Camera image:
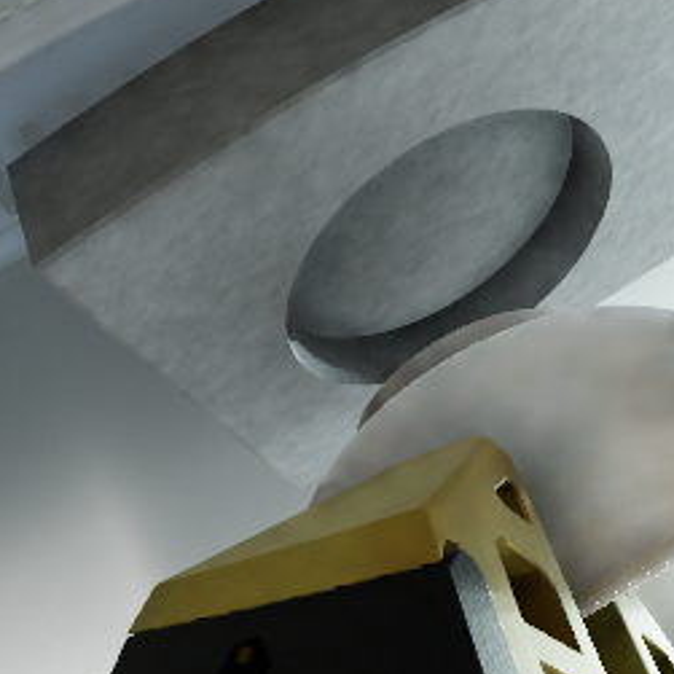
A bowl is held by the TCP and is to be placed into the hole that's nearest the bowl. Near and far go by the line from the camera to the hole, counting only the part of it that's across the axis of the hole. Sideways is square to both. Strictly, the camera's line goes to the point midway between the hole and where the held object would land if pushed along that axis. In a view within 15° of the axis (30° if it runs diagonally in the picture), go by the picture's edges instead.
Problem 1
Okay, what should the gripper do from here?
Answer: Swing the bowl's back end 3° right and 4° away from the camera, pivoting on its leading end. Move the bowl 14.1 mm right and 14.0 mm away from the camera. Then slide it straight in.
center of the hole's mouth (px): [459, 262]
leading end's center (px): [472, 397]
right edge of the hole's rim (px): [610, 158]
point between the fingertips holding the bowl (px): [478, 461]
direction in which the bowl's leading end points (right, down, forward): [-0.42, -0.76, 0.49]
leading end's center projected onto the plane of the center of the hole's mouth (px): [387, 270]
